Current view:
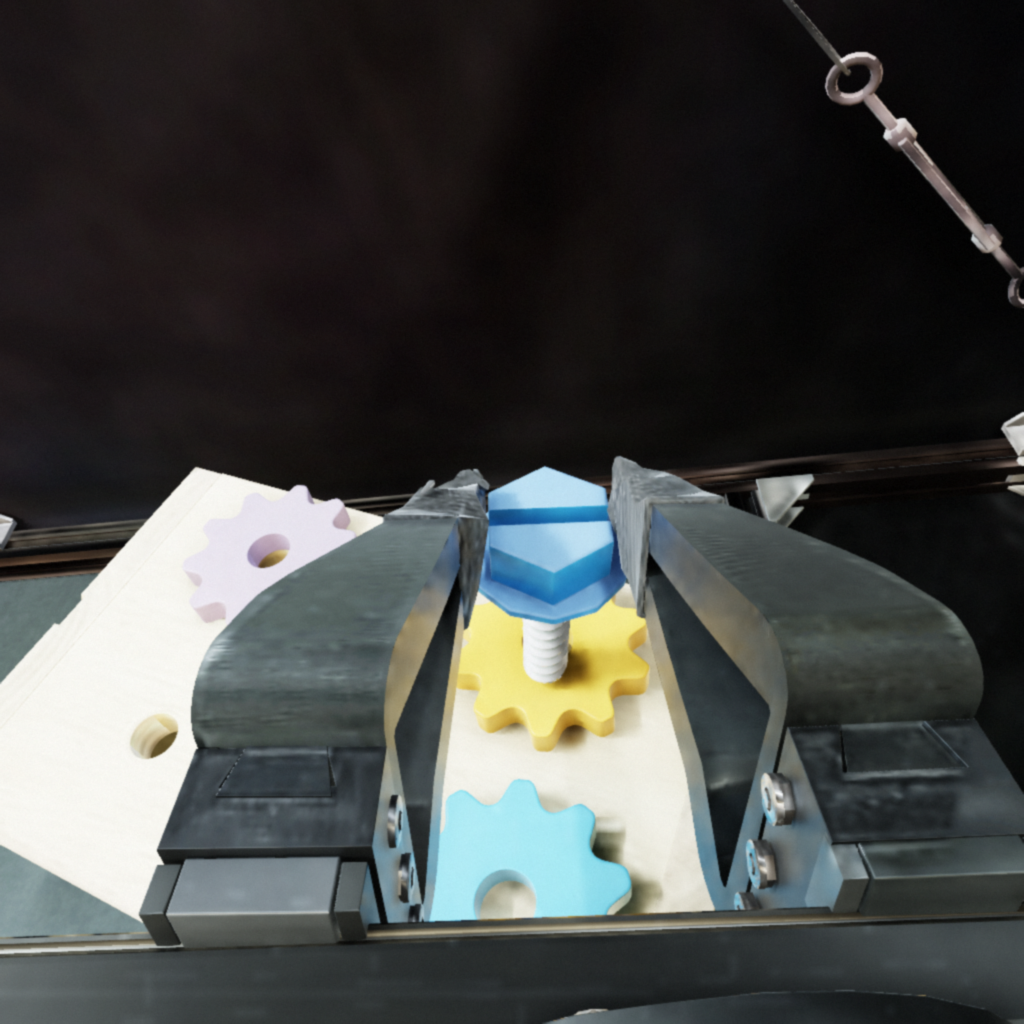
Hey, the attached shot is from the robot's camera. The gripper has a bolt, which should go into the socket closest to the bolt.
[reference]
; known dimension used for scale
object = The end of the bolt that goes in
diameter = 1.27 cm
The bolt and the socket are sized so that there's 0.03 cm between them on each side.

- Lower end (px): [545, 663]
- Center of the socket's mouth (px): [547, 640]
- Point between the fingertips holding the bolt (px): [548, 479]
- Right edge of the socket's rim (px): [572, 636]
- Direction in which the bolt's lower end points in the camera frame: [0.02, 0.65, 0.76]
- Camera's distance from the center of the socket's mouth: 20.4 cm
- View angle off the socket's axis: 31.1°
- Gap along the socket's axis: 1.7 mm
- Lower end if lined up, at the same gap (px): [546, 636]
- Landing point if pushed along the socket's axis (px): [545, 667]
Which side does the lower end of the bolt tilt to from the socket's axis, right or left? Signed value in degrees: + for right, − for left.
-5.4
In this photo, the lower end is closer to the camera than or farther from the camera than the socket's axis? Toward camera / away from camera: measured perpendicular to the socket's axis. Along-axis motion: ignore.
Closer
